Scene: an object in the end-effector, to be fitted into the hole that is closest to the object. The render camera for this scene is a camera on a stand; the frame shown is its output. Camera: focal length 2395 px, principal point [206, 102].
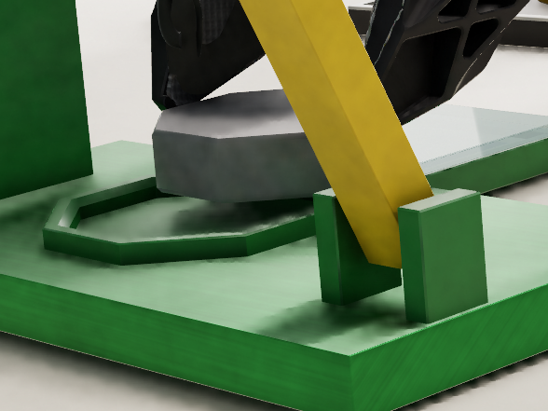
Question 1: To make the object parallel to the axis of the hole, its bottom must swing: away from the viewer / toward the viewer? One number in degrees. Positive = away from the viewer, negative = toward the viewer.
0
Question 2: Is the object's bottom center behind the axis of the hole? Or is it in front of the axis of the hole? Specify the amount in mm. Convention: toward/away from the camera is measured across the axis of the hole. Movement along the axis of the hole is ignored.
behind, 7.2 mm
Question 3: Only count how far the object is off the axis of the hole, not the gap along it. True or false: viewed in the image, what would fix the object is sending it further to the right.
False
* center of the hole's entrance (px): [194, 202]
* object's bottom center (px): [276, 173]
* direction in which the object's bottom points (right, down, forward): [0.09, 0.98, 0.19]
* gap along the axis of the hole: 2.5 mm
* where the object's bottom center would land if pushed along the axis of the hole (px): [277, 186]
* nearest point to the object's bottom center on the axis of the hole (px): [193, 189]
